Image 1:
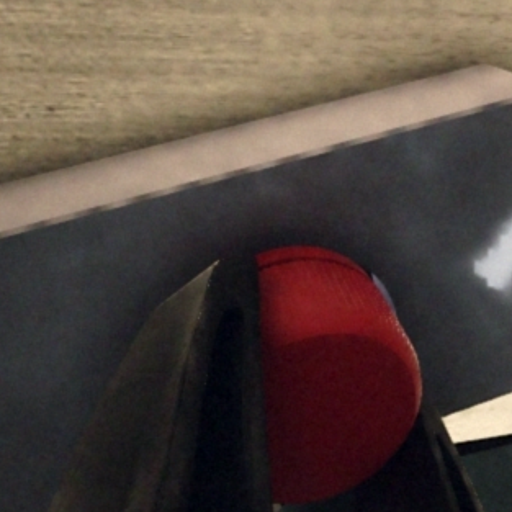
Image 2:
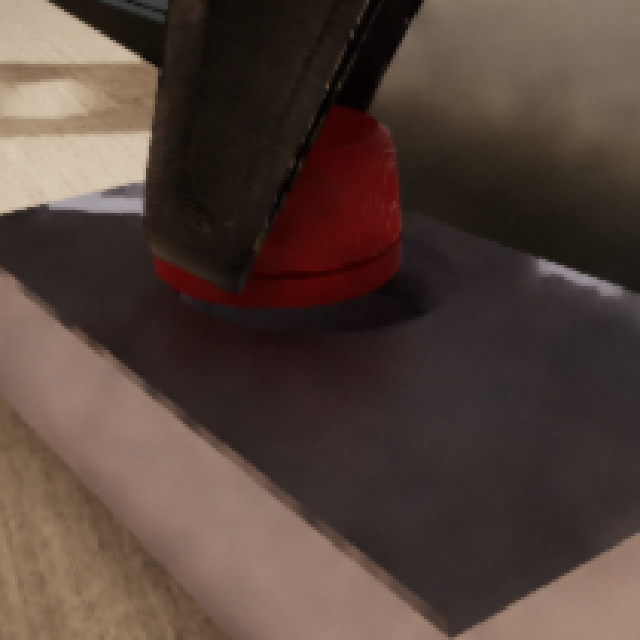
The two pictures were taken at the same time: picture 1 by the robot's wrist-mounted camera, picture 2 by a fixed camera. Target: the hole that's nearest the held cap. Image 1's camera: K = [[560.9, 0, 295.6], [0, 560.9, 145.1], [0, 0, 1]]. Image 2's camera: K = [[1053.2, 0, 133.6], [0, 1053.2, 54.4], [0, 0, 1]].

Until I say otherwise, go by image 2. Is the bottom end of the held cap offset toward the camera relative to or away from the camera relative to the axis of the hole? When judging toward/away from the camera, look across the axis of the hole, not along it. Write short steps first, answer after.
Image 2: leading end at x=275, y=256, hole at x=311, y=270
Image 1: leading end at x=287, y=336, hole at x=292, y=351
Let g be the gap along the axis, d the offset away from image 2's camera, and s the offset to the right in image 2
s ≈ -4.5 mm
In image 2 it looks 1.7 mm out along the axis: 0.92 g + 0.39 d + 0.01 s = 1.7
In image 1 it looks 0.1 mm across the axis (right is positive): 0.74 d - 0.68 s = 0.1
Solving: g = 3.6 mm, d = -4.0 mm
=> Toward
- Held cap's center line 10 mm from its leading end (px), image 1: x=304, y=383
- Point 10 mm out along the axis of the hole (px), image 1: x=308, y=396
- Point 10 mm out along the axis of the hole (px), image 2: x=309, y=196
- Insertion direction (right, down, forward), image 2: [0.06, 0.98, 0.19]
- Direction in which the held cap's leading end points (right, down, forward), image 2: [0.07, 0.98, 0.19]
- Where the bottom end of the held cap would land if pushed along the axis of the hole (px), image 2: x=276, y=283
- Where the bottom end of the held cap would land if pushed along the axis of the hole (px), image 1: x=282, y=322
